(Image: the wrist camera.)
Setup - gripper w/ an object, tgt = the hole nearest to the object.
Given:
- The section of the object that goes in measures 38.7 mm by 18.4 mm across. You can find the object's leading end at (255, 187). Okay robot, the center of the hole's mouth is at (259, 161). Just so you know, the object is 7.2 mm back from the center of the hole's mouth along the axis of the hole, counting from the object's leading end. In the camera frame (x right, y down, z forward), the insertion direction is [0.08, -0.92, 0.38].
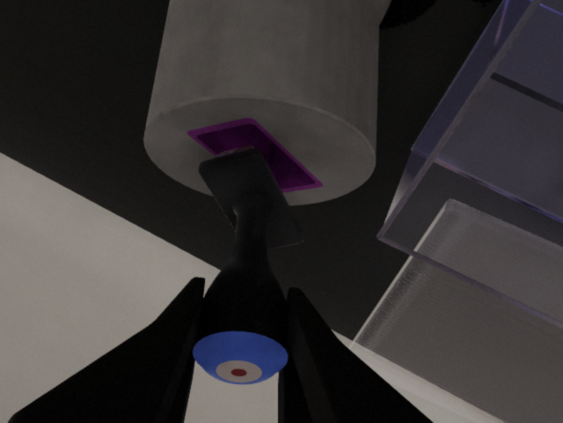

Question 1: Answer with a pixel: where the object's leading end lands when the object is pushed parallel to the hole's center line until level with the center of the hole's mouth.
(257, 166)
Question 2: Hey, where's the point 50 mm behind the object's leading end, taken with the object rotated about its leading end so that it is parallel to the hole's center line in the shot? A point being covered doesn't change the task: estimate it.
(237, 356)
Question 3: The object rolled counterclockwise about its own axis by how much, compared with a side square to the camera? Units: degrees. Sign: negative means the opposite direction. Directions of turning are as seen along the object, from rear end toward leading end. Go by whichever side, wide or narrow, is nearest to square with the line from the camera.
+25
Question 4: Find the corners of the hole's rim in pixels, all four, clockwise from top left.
(194, 135), (252, 122), (317, 183), (265, 191)
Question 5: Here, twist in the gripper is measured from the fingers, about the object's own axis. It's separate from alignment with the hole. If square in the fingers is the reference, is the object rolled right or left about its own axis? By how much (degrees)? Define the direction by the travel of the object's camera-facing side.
left, 28°
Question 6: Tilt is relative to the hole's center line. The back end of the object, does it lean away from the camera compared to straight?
No
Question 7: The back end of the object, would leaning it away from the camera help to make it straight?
Yes
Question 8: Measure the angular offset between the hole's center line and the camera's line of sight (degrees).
63°
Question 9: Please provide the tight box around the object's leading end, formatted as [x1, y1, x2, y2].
[213, 142, 293, 226]
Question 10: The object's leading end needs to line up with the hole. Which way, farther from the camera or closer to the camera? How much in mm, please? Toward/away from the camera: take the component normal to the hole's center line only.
closer, 3.6 mm
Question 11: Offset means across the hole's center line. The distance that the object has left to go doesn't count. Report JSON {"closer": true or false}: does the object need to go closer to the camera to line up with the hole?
{"closer": true}
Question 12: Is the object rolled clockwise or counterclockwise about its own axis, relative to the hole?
clockwise
